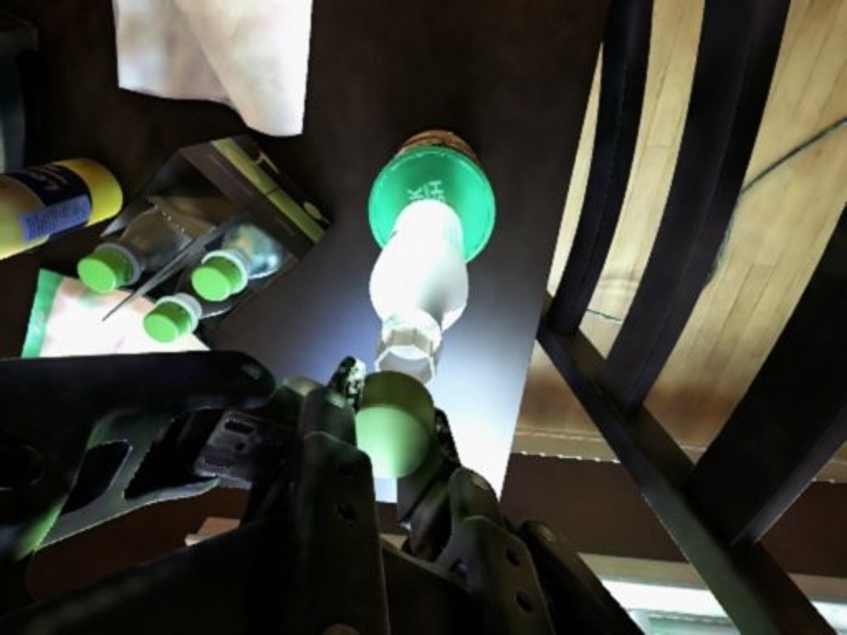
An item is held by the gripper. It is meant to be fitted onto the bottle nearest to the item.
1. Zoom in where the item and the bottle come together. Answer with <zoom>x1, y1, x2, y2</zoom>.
<zoom>280, 310, 450, 480</zoom>
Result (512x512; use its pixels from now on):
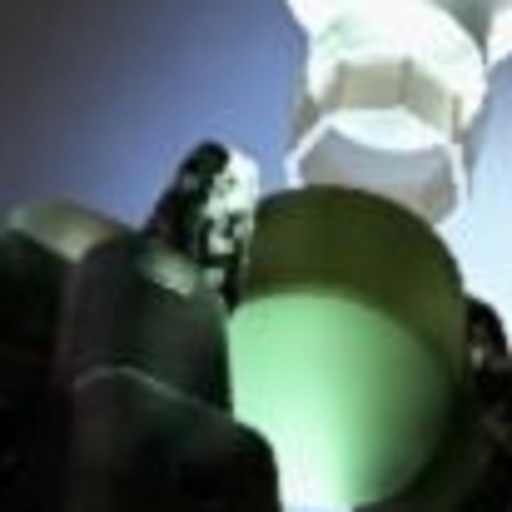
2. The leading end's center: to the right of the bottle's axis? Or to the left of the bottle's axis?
Left
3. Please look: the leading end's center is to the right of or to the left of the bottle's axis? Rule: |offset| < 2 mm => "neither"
Left
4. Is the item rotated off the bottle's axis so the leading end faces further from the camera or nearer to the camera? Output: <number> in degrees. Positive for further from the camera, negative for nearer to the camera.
4
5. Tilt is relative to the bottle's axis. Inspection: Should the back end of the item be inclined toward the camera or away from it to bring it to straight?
The back end should be inclined 4° away from the camera.
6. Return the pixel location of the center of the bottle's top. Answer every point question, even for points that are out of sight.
(377, 184)
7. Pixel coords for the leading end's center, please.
(333, 297)
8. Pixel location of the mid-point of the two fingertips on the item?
(308, 296)
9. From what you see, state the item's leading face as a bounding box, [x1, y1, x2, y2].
[201, 183, 465, 402]
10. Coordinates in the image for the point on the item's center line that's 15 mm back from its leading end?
(313, 396)
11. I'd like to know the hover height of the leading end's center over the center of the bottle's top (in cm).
2.1 cm
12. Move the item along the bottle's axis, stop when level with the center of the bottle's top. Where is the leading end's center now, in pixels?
(356, 180)
